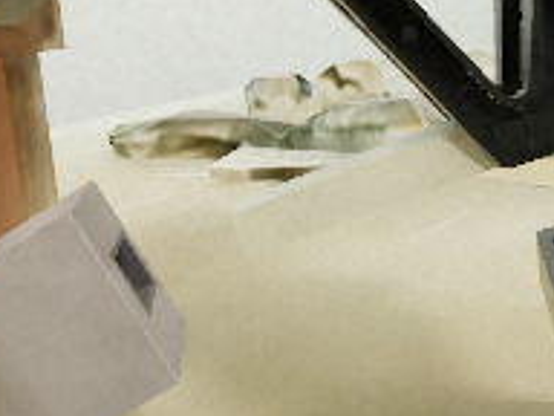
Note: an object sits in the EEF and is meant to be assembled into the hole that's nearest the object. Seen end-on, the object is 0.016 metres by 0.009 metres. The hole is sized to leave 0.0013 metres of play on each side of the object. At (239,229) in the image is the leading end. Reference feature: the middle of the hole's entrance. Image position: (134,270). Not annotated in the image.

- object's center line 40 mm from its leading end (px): (436,155)
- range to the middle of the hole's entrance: 20.1 cm
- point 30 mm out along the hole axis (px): (258,195)
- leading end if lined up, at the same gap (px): (230,212)
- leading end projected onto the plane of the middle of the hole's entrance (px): (143,287)

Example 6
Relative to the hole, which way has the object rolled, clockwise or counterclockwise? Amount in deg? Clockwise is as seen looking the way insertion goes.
clockwise, 4°

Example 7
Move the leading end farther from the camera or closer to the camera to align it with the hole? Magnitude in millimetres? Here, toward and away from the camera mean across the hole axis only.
Hard to tell from this view: probably between 5.0 mm closer and 7.0 mm farther. I'd look again from closer, or from another side.

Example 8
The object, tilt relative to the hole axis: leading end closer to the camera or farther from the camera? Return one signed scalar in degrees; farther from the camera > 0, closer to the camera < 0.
1

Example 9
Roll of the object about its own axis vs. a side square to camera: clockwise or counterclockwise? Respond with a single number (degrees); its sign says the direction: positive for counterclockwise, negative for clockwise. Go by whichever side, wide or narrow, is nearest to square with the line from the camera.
9

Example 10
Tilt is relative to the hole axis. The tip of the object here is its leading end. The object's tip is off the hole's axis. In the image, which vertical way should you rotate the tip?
Down

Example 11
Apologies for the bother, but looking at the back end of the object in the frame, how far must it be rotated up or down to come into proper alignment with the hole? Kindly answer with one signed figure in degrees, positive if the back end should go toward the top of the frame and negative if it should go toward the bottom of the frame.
+10°
